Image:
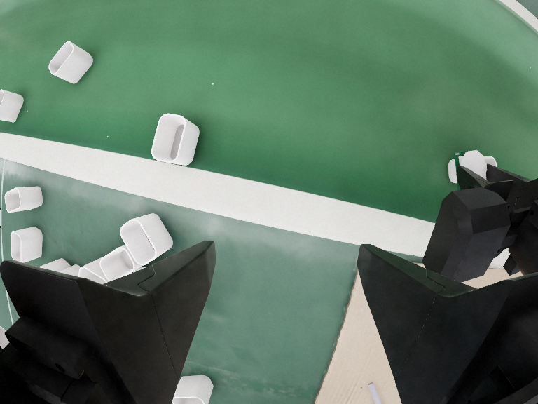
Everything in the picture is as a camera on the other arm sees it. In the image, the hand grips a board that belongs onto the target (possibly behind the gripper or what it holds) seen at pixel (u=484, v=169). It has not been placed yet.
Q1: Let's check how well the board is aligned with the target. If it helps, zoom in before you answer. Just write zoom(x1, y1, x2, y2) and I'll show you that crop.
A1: zoom(400, 140, 510, 250)
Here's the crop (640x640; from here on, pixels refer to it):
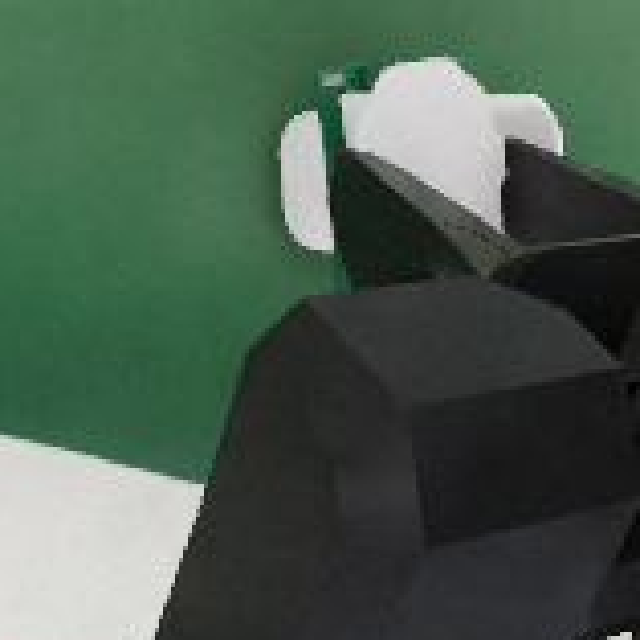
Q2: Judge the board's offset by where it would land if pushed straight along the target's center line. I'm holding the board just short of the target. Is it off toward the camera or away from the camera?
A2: It's off toward the camera.
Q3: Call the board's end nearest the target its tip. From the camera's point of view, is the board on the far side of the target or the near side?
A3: The near side
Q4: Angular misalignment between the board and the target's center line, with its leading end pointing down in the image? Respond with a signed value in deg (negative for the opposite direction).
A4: -1
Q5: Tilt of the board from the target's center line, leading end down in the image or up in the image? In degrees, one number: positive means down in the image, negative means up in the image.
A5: -1
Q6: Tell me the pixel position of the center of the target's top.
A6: (494, 173)
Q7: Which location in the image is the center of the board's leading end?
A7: (400, 175)
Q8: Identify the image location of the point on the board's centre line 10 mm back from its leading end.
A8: (438, 174)
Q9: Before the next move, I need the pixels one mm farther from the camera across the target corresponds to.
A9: 3.5
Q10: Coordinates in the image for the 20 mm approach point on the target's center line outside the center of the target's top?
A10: (569, 171)
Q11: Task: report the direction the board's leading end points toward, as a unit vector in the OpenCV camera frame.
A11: [0.01, -0.09, 1.00]
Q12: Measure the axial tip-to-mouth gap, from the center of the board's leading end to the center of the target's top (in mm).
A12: 4 mm
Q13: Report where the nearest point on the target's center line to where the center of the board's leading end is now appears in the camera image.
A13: (507, 173)
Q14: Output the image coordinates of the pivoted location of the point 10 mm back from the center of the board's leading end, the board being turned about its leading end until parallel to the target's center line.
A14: (437, 174)
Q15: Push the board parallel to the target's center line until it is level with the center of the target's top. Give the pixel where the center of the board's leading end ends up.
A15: (387, 175)
